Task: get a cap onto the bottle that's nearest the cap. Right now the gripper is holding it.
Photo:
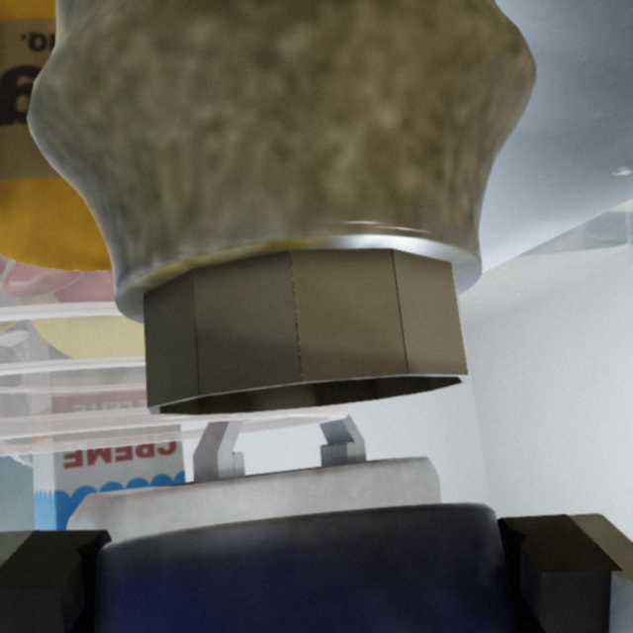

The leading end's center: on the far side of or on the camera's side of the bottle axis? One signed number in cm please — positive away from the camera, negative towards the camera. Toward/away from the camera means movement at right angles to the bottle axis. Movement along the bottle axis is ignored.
-0.05
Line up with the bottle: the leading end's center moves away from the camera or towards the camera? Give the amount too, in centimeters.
Away, 0.05 cm
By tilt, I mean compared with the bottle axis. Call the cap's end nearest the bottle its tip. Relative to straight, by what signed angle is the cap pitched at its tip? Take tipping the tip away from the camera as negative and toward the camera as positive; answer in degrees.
-10°
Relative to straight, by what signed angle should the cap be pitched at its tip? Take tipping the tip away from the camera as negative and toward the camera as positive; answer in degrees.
+10°
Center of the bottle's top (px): (311, 398)
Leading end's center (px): (299, 527)
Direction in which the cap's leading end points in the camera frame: [-0.10, -0.92, 0.38]
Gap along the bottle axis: 1.91 cm
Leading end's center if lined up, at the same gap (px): (323, 524)
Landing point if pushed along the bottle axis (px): (288, 400)
